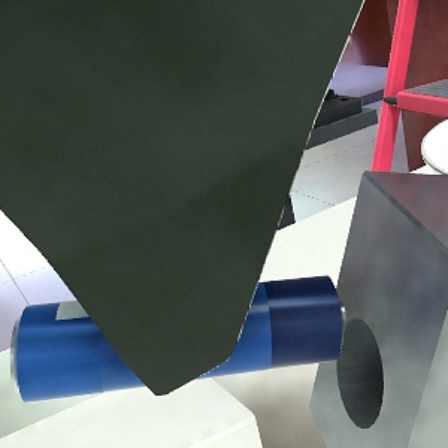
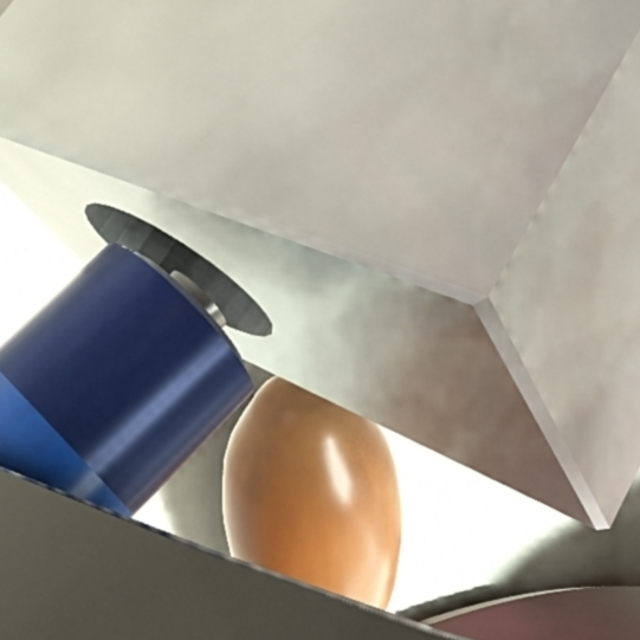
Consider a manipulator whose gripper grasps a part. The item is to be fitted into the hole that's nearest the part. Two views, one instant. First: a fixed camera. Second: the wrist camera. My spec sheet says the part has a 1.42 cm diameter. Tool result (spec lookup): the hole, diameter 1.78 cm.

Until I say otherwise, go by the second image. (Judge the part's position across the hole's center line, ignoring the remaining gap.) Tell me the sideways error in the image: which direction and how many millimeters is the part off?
Right, 2.5 mm
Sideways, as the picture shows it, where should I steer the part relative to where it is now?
Further left
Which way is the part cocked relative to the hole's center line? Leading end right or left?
right
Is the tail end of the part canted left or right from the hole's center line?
left
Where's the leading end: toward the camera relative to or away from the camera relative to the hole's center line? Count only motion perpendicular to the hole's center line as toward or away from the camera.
toward
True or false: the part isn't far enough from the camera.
True
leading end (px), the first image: (342, 315)
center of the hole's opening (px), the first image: (358, 372)
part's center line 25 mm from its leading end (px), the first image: (192, 333)
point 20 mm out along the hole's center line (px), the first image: (244, 383)
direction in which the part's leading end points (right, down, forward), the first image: [0.96, -0.04, 0.26]
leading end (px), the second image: (199, 297)
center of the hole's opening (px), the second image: (176, 271)
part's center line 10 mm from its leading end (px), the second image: (95, 400)
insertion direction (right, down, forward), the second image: [0.55, -0.79, 0.27]
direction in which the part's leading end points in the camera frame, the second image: [0.71, -0.66, 0.24]
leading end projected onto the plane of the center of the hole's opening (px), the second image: (219, 267)
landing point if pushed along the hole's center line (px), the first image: (356, 315)
